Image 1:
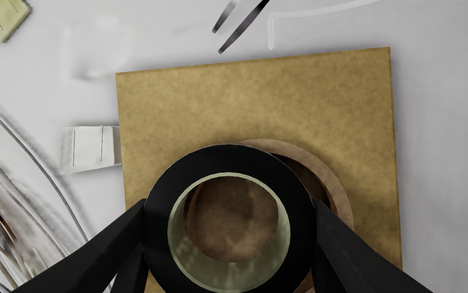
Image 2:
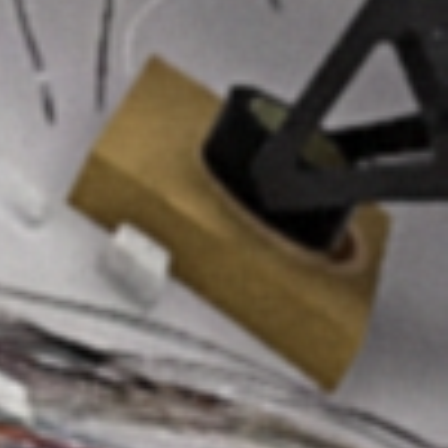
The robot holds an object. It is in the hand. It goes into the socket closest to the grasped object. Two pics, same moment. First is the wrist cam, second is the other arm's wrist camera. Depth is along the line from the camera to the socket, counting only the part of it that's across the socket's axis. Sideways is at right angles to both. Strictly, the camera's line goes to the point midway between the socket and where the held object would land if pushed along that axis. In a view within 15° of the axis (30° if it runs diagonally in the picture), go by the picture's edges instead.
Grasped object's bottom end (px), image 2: (268, 197)
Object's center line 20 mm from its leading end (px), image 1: (228, 232)
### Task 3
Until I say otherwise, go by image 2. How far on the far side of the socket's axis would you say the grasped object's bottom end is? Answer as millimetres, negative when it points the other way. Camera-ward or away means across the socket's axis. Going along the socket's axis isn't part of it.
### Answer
-11.7
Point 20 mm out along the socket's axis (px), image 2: (313, 145)
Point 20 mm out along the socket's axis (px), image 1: (260, 247)
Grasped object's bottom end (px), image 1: (230, 215)
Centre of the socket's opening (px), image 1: (261, 228)
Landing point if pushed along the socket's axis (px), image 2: (265, 204)
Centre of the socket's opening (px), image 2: (284, 202)
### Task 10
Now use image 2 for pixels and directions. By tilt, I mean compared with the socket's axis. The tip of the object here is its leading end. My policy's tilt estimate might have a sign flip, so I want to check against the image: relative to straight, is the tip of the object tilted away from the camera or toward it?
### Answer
The tip is tilted toward the camera.
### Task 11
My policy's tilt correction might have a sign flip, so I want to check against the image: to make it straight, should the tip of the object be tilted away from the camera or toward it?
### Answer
The tip should be tilted away from the camera.
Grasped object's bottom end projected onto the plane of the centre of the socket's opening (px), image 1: (231, 214)
